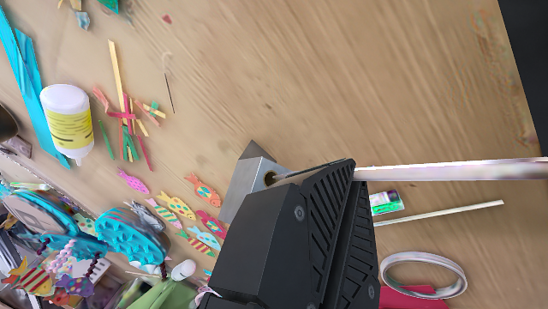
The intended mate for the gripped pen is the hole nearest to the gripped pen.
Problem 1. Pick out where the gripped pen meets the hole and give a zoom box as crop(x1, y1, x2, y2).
crop(210, 120, 310, 220)
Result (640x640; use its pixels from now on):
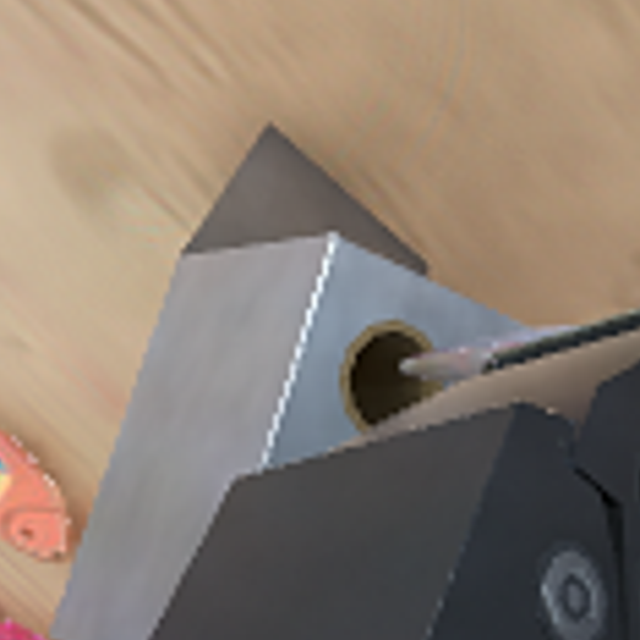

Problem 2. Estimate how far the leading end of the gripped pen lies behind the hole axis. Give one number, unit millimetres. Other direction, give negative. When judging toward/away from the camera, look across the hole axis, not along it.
1.8

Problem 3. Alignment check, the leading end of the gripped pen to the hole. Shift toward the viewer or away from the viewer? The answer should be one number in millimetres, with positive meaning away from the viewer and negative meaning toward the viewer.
-1.8
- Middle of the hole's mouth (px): (392, 382)
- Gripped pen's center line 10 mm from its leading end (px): (459, 365)
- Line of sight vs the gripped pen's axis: 34°
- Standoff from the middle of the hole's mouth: 0.8 mm
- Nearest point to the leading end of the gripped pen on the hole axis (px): (396, 382)
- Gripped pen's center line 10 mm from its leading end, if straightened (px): (459, 366)
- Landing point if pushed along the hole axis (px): (405, 366)
